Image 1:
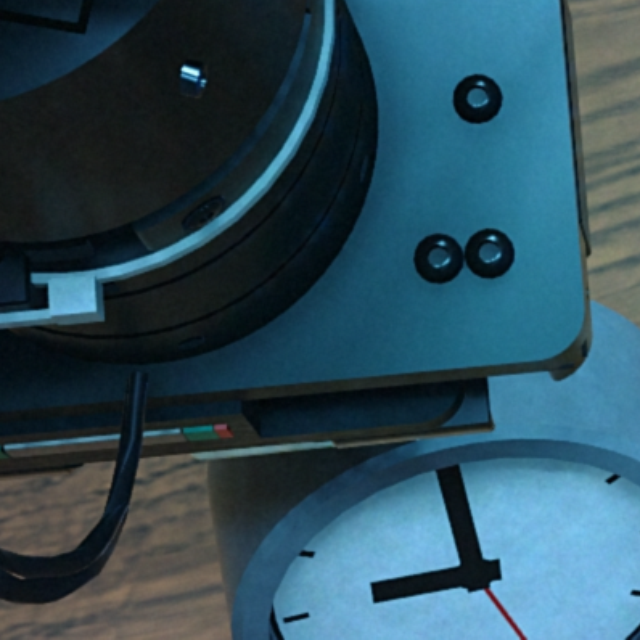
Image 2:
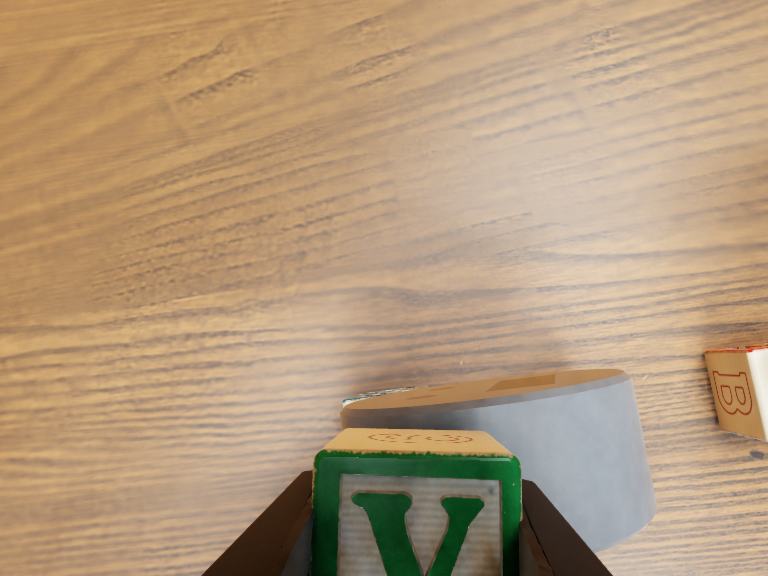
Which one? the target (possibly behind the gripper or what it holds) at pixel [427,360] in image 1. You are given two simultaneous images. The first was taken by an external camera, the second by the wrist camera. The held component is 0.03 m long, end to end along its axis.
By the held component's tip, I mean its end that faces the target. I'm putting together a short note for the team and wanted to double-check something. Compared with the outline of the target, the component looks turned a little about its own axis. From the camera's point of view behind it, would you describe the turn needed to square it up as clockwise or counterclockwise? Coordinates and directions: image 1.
Counterclockwise
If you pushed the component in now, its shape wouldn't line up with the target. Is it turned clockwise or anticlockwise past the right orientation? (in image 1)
It's turned clockwise past it.
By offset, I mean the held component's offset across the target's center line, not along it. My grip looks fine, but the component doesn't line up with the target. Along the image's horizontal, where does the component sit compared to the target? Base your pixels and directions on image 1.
To the left of it.
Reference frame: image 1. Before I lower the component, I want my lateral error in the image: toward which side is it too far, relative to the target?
The left.
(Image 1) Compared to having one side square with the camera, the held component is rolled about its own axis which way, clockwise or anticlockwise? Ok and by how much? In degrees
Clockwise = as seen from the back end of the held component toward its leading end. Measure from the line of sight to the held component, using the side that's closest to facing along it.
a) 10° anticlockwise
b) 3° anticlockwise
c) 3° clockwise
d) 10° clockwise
d
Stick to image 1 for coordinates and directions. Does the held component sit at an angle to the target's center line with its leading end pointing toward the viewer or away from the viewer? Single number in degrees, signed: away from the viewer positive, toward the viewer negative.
-1
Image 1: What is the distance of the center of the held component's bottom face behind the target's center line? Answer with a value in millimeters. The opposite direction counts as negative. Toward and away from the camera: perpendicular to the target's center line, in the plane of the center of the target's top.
-1
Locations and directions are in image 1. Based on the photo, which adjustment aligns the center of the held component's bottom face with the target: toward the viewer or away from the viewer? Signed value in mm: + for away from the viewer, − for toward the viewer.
+1
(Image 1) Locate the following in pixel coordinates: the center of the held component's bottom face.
x=292, y=380
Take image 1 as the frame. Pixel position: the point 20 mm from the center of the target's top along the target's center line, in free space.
x=406, y=265
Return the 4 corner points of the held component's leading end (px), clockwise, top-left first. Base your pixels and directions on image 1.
x=196, y=320, x=392, y=299, x=393, y=443, x=190, y=464
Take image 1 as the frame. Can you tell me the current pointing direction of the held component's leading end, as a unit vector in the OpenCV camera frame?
[0.14, 0.70, 0.70]
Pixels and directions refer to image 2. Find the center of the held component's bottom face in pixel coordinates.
x=414, y=508
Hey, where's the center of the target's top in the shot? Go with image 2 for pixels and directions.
x=513, y=482
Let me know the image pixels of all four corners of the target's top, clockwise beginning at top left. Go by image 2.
x=456, y=405, x=543, y=393, x=572, y=562, x=482, y=573
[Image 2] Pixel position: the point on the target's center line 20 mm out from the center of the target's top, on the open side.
x=535, y=510
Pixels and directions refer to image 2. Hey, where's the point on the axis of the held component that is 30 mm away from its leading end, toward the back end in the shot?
x=415, y=563
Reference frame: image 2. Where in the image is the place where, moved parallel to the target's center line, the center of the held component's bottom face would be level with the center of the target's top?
x=414, y=502
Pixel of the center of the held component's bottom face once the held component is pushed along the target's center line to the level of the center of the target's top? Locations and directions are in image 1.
x=297, y=397
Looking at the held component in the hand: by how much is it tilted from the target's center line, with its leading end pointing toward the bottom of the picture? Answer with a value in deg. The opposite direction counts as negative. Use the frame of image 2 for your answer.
+1
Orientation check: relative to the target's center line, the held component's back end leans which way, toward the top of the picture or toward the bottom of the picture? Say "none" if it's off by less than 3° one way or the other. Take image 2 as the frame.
none
